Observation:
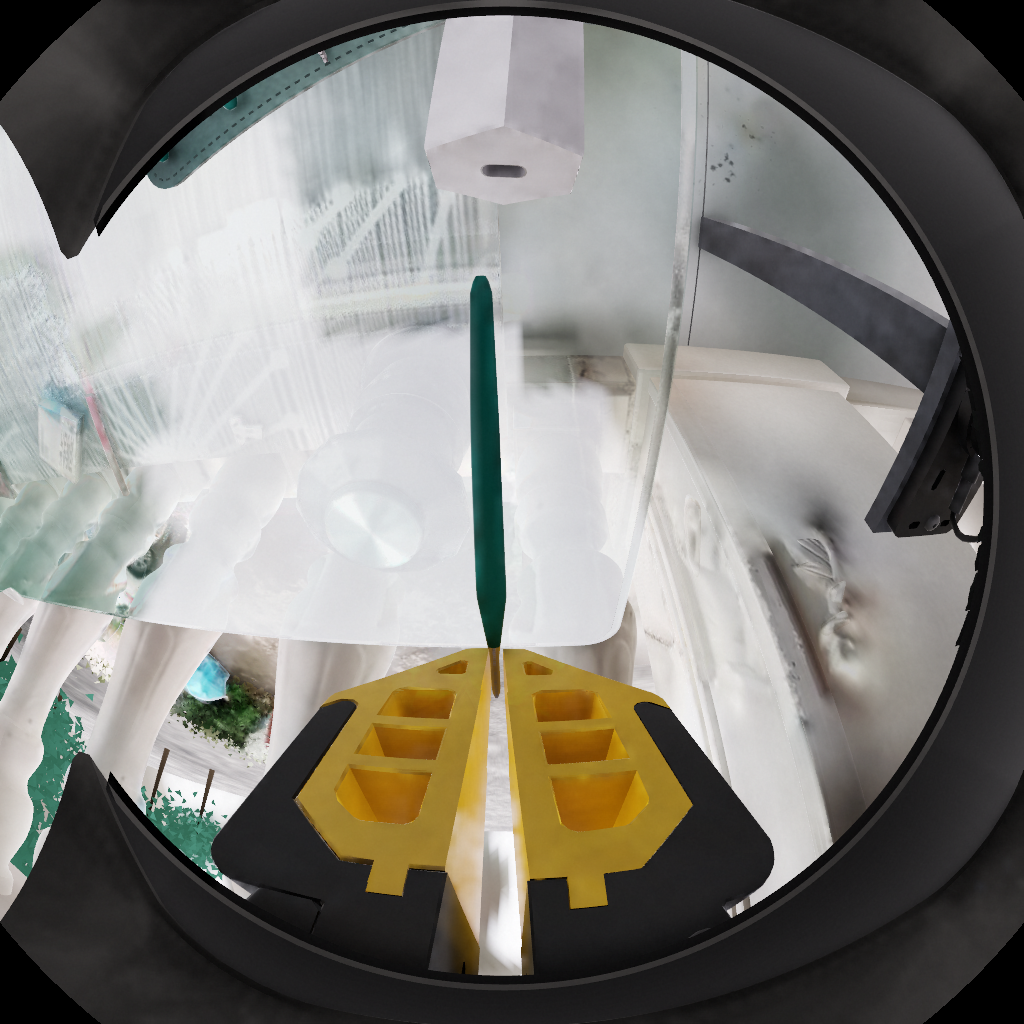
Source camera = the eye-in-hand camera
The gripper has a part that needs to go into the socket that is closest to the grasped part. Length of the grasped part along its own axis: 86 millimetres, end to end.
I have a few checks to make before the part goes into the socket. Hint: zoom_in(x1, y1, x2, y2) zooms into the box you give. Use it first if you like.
zoom_in(230, 130, 590, 490)
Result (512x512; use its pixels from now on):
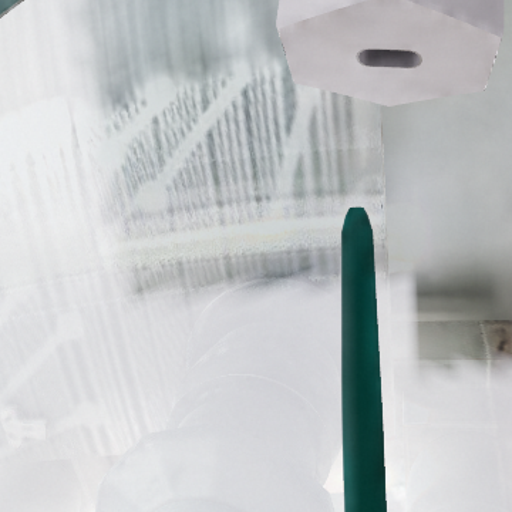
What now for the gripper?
Tilt the part's tail end 5 degrees left and 6 degrees towards the camera, pivoting on its leading end. Move the part 3 mm right and 5 mm towards the camera. Then slide it straight in.
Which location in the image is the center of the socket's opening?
(389,58)
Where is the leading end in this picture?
(356,208)
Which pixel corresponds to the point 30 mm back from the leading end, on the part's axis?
(364,453)
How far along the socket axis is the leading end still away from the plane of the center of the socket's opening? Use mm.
19 mm
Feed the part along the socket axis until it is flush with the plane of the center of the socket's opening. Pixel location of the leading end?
(366,75)
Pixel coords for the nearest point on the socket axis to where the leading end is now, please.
(380,197)
